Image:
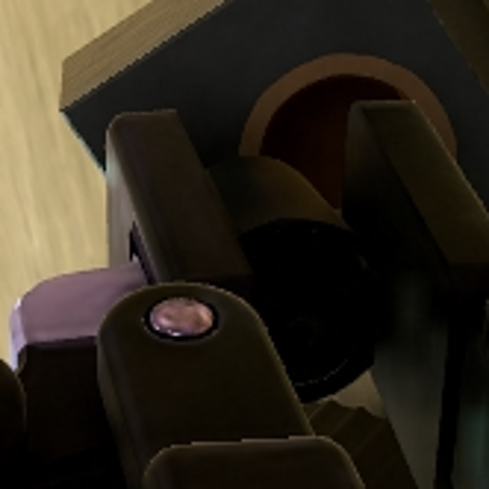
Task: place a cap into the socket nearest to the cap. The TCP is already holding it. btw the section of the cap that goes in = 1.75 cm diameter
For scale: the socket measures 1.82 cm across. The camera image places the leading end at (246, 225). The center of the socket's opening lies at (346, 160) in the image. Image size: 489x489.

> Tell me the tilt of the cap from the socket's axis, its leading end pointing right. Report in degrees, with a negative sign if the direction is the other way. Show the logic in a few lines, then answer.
Leading end at (246, 225)
20 mm back along its center line: (286, 302)
If it were straight, that would be at (265, 278)
The difference has a component of 21.2 px right
At about 10.93 px/mm, that's 21.2 / 10.93 = 1.9 mm
Its tail end leans asin(1.9 / 20) = 5° that way, so its leading end points left
So: -5
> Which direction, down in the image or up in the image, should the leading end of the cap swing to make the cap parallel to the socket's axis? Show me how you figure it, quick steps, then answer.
Leading end at (246, 225)
20 mm back along its center line: (286, 302)
If it were straight, that would be at (265, 278)
The difference has a component of 24.4 px down in the image
At about 10.48 px/mm, that's 24.4 / 10.48 = 2.3 mm
Its tail end leans asin(2.3 / 20) = 7° that way, so its leading end points up in the image
So: down
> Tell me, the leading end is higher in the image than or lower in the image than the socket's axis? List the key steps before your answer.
Leading end at (246, 225), socket at (346, 160)
Gap along the axis ≈ 3.5 mm
Pushed straight in, it lands at (243, 217)
Its miss has a component of 58.2 px down in the image
Scale that way ≈ 9.32 px/mm
Offset = 58.2 / 9.32 = 6.2 mm
So: lower
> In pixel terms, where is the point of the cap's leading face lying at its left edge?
(170, 227)
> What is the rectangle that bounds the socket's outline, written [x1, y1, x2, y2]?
[258, 74, 435, 245]
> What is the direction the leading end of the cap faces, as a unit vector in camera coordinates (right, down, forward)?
[-0.04, -0.28, 0.96]
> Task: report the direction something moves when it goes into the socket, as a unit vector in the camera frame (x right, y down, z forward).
[0.06, -0.17, 0.98]
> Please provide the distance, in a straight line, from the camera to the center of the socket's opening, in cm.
18.7 cm
